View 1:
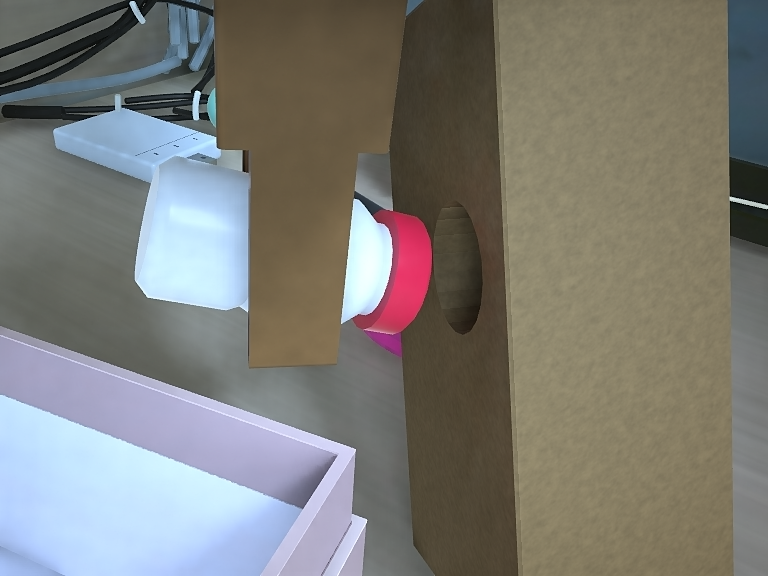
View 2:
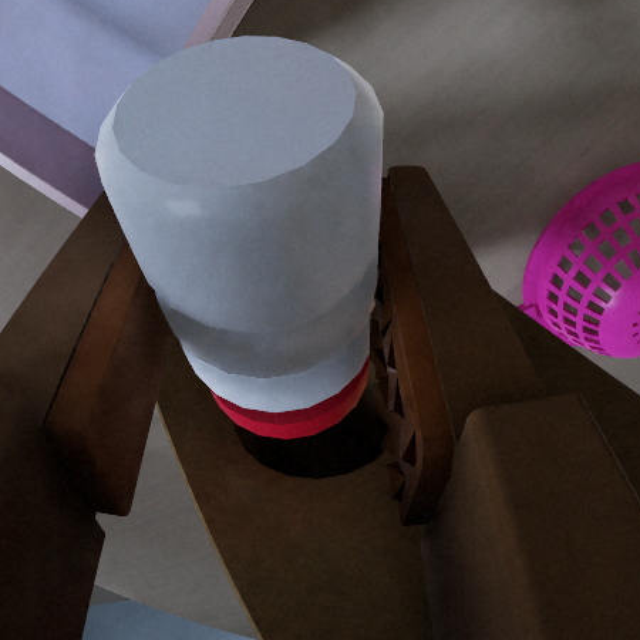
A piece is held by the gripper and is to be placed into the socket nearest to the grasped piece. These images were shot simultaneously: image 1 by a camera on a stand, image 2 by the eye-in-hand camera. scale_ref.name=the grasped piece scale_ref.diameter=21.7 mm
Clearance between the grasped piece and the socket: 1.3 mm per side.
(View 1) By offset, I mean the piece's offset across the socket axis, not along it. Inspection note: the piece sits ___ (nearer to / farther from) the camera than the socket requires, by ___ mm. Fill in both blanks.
Nearer to, 3.2 mm

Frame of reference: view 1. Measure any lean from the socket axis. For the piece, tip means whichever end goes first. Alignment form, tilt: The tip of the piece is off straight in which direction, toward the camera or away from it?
The tip is off straight by 8.9° away from the camera.

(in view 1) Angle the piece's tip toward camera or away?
toward

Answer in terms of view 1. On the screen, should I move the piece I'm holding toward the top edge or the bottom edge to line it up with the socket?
top

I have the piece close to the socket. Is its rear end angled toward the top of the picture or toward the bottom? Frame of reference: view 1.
Top
